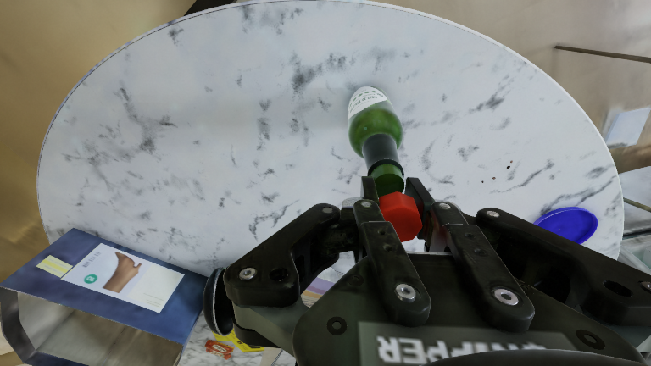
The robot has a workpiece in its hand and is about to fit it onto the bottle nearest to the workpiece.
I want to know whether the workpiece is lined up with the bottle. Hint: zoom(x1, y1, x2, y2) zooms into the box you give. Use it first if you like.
zoom(340, 150, 440, 250)
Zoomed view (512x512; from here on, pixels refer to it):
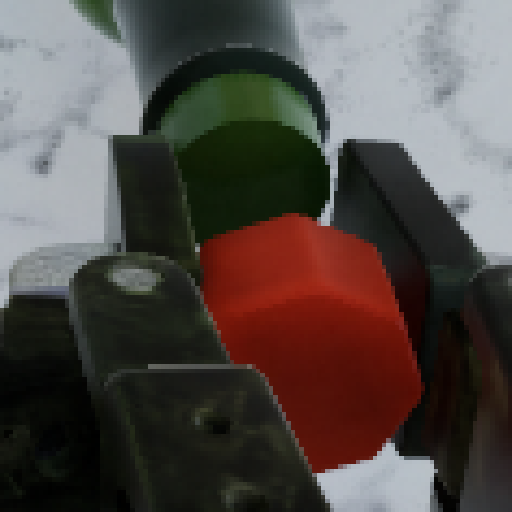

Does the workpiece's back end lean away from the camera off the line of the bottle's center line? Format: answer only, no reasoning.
no

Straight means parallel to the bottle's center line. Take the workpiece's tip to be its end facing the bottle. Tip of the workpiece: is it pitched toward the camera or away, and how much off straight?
Away, 5°
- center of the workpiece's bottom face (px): x=279, y=311
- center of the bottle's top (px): x=247, y=190
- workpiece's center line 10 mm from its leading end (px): x=296, y=365
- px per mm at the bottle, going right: 8.4
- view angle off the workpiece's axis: 34°
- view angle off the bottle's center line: 35°
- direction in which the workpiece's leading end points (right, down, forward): [0.07, -0.45, 0.89]
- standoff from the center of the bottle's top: 21.0 mm
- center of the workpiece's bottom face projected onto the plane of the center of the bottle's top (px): x=252, y=203
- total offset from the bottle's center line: 2.1 mm
